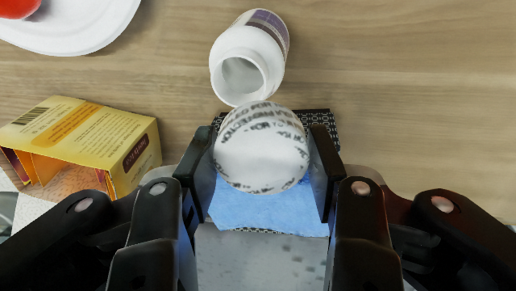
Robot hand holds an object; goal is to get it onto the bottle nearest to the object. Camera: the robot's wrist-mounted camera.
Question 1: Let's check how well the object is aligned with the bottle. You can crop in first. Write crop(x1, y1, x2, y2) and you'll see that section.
crop(150, 30, 370, 250)
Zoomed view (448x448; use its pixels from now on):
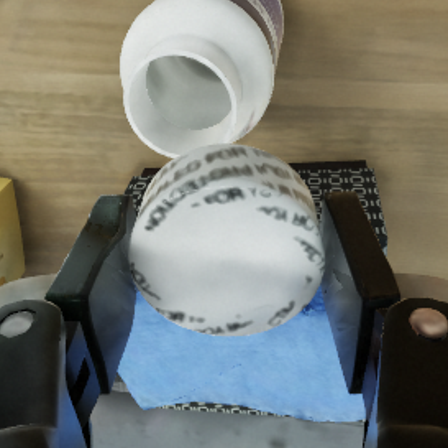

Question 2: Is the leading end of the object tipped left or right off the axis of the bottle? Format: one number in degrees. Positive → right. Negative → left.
-7

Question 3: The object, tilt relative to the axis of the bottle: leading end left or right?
left

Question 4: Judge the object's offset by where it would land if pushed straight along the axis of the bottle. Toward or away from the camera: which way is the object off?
Away from the camera

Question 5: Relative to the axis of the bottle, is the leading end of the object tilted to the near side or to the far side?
far side
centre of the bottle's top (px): (179, 108)
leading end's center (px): (229, 219)
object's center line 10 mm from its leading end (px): (228, 247)
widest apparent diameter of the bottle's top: 119 px
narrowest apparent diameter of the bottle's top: 104 px
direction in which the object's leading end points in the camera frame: [0.02, -0.60, 0.80]
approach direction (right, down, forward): [0.16, -0.61, 0.78]
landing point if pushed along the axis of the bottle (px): (247, 146)
